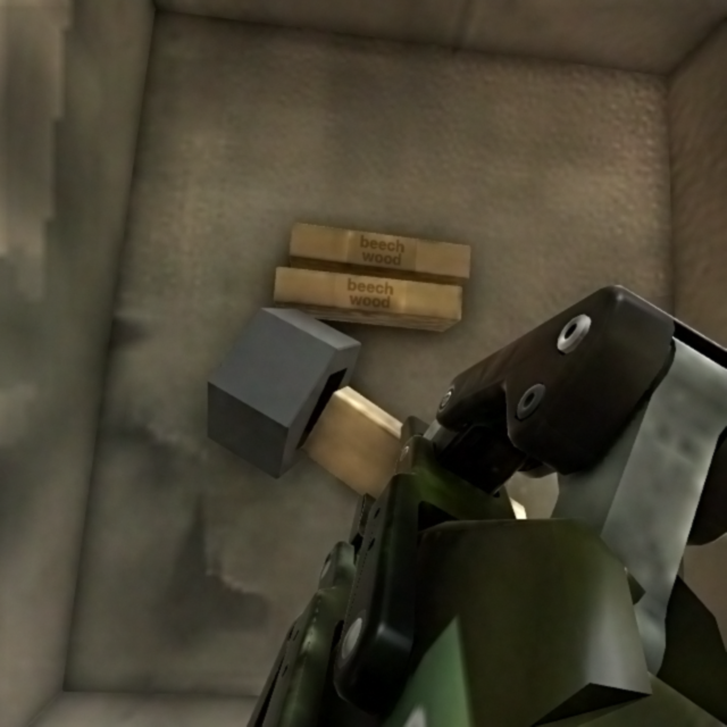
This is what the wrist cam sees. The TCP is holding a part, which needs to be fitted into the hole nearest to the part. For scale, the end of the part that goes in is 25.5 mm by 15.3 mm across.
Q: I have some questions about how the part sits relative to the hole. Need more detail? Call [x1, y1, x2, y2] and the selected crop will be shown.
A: [260, 360, 420, 520]
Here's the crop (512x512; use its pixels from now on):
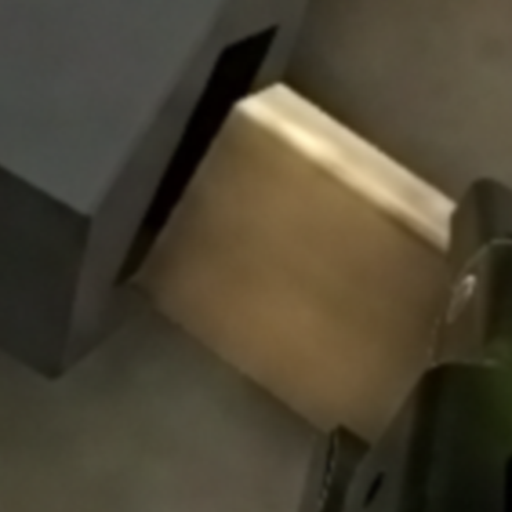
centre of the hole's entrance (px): [198, 152]
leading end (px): [204, 181]
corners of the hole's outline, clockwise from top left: [223, 46], [281, 22], [176, 243], [107, 294]
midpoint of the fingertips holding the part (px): [475, 348]
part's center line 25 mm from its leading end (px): [390, 307]
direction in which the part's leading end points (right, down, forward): [-0.83, -0.53, 0.18]
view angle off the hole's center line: 78 degrees
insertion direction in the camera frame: [-0.87, -0.46, 0.18]
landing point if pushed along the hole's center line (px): [187, 171]
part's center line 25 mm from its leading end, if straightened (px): [399, 292]

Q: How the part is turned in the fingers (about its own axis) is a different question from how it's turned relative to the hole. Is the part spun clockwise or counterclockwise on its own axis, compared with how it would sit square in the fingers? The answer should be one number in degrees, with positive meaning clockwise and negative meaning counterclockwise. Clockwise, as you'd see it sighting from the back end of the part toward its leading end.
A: -2

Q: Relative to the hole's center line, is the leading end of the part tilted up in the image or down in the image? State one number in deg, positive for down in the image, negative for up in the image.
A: -4

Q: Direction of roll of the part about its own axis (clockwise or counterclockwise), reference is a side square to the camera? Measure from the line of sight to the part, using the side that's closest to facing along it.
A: counterclockwise

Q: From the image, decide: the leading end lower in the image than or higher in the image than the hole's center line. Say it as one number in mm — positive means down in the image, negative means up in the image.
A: 2.4

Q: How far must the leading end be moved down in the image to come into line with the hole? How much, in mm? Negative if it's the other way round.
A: -2.4
